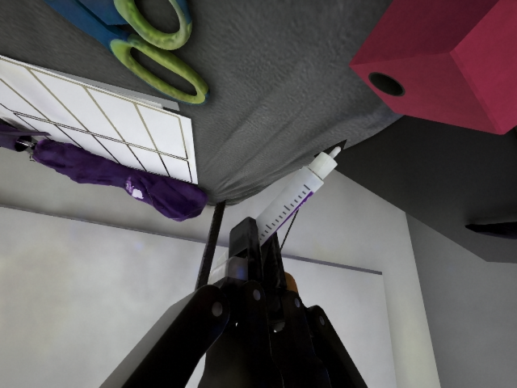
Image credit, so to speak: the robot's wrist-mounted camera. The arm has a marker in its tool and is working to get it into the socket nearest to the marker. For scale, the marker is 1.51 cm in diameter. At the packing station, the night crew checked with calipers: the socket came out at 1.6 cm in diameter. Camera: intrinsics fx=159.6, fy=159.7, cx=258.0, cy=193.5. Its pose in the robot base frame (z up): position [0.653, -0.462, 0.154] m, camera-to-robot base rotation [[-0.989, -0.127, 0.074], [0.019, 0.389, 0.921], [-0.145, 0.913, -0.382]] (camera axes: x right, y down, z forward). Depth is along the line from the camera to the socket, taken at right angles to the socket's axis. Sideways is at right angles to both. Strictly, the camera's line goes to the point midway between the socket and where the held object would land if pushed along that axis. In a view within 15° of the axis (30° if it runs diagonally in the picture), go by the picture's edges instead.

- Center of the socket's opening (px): (385, 84)
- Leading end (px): (339, 147)
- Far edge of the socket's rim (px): (381, 90)
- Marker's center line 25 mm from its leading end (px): (307, 181)
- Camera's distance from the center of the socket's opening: 10.7 cm
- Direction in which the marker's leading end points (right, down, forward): [0.64, -0.73, -0.25]
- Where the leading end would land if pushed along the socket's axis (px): (391, 87)

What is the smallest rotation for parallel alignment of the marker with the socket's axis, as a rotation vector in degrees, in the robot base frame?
[-10, -1, 9]

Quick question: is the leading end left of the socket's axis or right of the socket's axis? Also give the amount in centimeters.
0.26 cm right

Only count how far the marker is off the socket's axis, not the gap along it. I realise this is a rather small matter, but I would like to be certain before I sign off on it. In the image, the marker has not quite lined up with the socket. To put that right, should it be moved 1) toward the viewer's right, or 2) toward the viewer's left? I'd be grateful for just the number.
2

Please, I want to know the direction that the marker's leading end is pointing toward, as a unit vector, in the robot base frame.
[-0.56, -0.50, -0.66]

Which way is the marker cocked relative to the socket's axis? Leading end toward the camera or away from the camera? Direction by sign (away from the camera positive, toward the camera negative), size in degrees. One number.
14

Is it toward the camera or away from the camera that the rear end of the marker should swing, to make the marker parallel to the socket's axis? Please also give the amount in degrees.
14° away

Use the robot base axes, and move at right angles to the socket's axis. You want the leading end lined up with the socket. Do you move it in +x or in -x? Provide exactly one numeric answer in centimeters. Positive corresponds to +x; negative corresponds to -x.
0.21
